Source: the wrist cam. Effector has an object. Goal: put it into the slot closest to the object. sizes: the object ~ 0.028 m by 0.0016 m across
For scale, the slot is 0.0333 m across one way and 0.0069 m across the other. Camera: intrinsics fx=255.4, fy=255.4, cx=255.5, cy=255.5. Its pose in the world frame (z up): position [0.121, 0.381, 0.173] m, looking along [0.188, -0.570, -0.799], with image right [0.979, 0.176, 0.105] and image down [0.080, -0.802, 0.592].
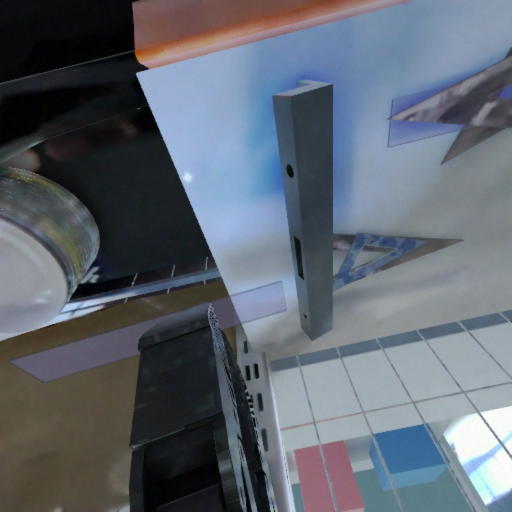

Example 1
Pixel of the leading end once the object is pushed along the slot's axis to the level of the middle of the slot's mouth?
(310, 283)
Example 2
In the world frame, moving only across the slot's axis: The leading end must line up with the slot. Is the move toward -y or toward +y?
+y
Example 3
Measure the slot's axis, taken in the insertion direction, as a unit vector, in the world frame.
[0.88, 0.34, -0.34]
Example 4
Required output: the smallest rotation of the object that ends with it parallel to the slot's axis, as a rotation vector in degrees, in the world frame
[-5, 13, 0]
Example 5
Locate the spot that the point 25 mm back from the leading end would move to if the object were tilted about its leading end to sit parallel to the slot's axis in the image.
(248, 314)
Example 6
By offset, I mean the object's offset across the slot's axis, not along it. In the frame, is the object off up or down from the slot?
down
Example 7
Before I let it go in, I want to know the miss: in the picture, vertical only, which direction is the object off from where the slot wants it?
Down
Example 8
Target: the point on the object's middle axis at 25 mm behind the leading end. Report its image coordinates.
(245, 307)
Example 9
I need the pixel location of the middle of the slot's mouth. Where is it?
(299, 259)
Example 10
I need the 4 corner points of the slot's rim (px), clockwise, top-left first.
(293, 235), (300, 240), (304, 280), (298, 274)
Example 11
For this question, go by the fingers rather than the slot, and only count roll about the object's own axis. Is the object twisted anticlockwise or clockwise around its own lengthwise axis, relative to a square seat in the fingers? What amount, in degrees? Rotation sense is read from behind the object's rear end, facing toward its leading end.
2 deg clockwise
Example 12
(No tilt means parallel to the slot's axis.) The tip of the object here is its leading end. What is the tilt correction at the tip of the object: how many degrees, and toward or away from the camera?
10° away from the camera
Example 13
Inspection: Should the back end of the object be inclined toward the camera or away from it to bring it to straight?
The back end should be inclined 10° toward the camera.
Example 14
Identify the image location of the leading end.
(284, 296)
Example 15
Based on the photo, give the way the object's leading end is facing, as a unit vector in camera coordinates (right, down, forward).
[0.96, -0.27, 0.05]
